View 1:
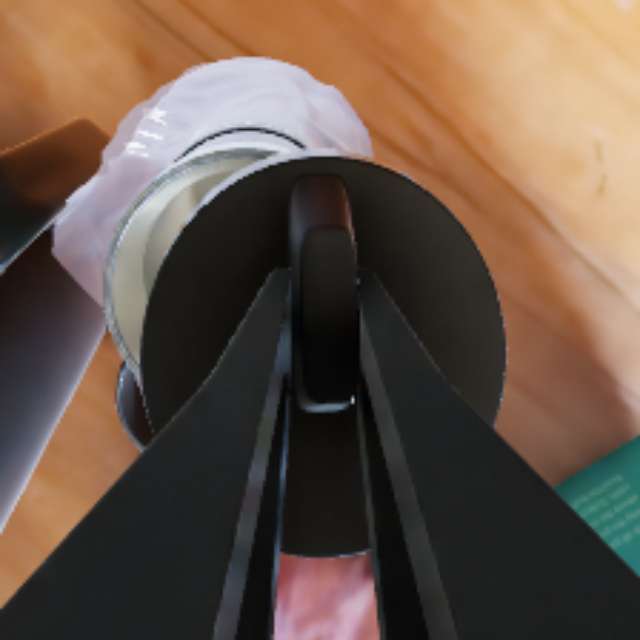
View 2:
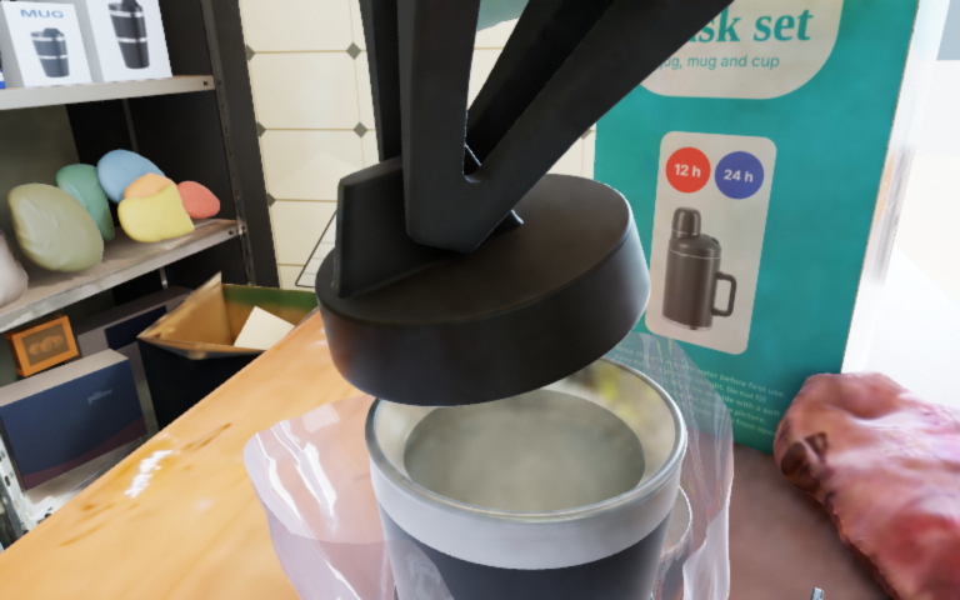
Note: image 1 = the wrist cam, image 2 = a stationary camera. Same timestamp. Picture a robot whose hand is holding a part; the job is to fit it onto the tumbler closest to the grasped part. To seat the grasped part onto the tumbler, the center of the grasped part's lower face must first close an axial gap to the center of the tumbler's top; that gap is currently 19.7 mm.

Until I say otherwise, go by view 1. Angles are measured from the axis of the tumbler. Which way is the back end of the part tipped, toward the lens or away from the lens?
Toward the lens

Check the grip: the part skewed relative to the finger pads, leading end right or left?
Left
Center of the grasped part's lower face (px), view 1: [320, 319]
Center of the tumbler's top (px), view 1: [243, 284]
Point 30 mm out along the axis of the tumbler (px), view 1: [239, 352]
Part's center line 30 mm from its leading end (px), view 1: [332, 365]
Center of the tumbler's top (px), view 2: [522, 409]
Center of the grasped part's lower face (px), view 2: [486, 301]
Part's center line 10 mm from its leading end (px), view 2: [476, 263]
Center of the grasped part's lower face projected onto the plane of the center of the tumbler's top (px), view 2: [487, 375]
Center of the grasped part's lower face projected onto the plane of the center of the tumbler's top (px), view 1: [311, 279]

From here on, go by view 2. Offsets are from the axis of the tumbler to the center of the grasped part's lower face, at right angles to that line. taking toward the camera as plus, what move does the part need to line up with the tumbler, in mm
+15.4 mm
